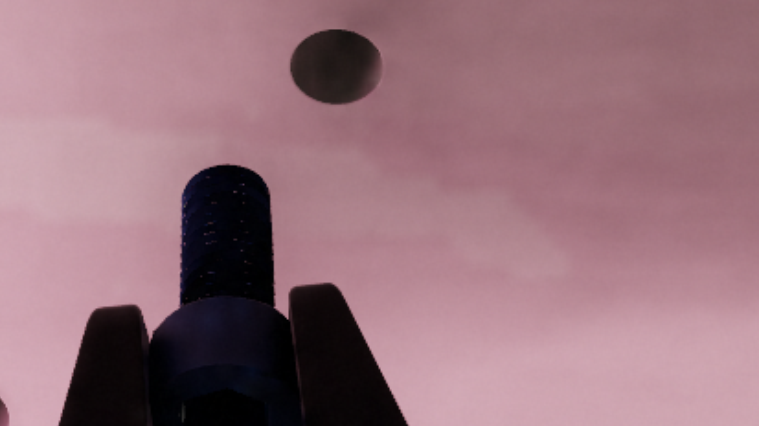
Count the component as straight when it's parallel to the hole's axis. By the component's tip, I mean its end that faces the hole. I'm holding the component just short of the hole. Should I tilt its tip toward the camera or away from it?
Toward the camera.

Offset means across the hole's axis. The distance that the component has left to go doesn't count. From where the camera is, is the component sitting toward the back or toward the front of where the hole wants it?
back

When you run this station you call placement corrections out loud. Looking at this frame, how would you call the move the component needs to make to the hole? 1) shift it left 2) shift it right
2

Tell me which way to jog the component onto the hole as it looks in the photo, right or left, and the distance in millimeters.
Right, 10 millimeters

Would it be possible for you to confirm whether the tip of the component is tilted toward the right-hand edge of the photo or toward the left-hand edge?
It is tilted toward the left-hand edge.

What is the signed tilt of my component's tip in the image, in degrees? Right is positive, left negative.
-4°
